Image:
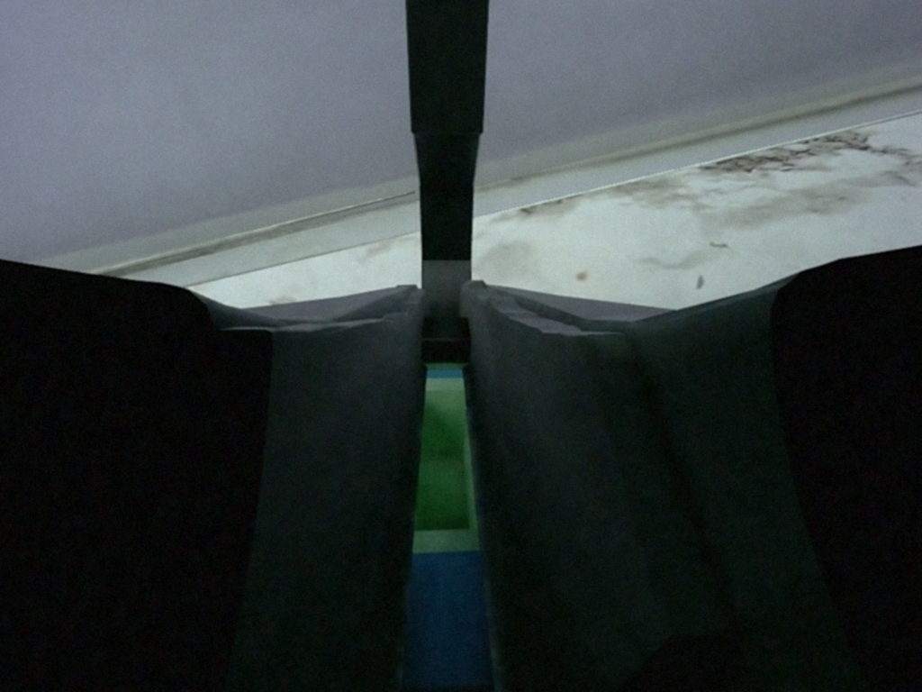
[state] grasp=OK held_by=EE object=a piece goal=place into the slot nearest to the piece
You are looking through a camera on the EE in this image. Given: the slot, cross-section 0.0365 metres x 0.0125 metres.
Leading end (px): [446, 369]
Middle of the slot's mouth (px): [443, 451]
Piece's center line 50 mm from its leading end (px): [447, 111]
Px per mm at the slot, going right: 4.7
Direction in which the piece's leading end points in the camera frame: [-0.02, 0.77, 0.64]
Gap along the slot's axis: 15 mm
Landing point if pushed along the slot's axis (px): [445, 419]
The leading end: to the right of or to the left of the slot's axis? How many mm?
0 mm
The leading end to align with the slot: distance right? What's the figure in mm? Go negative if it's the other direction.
0
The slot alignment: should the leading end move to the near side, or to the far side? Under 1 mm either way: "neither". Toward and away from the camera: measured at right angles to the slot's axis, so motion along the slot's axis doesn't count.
Near side
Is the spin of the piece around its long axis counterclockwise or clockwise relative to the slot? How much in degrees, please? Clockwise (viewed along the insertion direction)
Clockwise, 2°
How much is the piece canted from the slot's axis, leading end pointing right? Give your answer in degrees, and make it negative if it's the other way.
1
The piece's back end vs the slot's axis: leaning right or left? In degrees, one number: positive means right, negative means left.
-1
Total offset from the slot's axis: 9 mm
